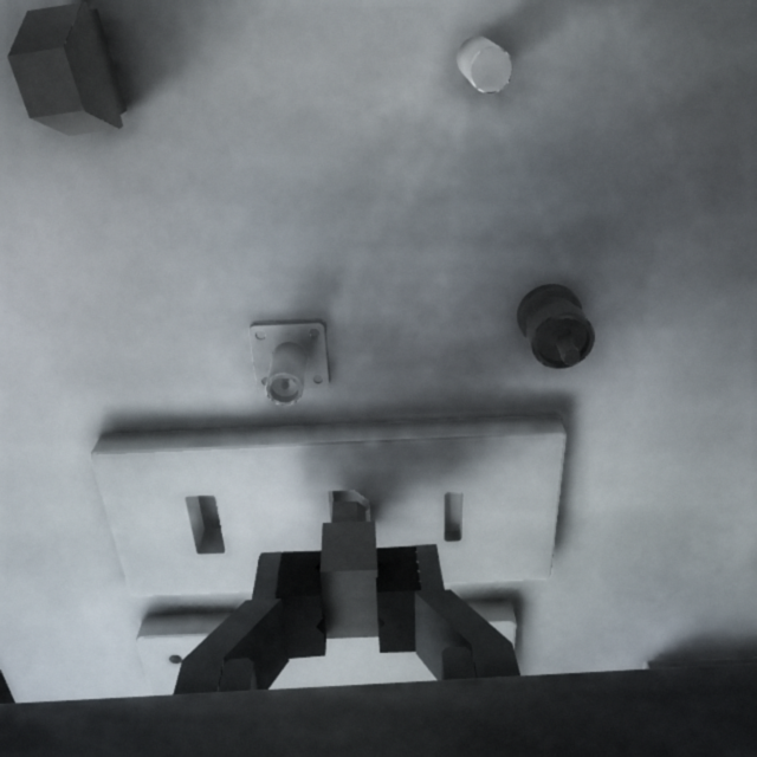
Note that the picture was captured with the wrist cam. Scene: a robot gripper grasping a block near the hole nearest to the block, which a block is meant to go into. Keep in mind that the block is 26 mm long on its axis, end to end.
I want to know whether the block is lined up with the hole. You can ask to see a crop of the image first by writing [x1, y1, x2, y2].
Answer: [280, 410, 470, 600]
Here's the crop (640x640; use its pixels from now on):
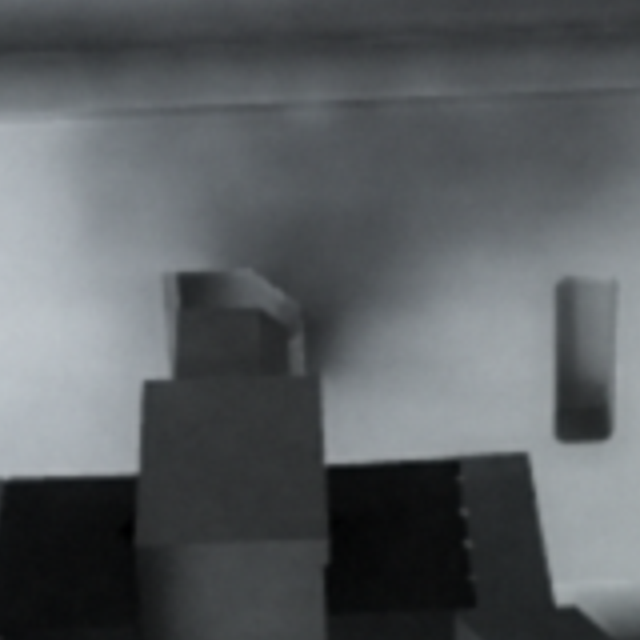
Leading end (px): (235, 394)
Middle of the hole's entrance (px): (236, 368)
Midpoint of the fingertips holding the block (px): (237, 527)
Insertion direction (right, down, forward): [-0.02, -0.50, 0.87]
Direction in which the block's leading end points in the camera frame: [-0.04, -0.50, 0.87]
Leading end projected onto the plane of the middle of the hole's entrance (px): (236, 353)
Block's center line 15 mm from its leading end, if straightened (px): (233, 539)
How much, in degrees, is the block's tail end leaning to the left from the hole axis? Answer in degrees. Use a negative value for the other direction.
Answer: -1
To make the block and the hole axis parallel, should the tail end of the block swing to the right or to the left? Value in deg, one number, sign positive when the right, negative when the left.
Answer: -1
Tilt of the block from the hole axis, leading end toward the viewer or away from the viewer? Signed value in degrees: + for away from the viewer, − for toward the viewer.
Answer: 0
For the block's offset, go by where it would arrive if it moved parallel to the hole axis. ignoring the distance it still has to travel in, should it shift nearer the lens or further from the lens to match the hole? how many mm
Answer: further from the lens, 1.5 mm
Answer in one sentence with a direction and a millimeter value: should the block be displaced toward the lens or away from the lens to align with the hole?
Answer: It should be displaced 1.5 mm away from the lens.
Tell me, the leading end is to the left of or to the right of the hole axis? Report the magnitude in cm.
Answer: 0.00 cm
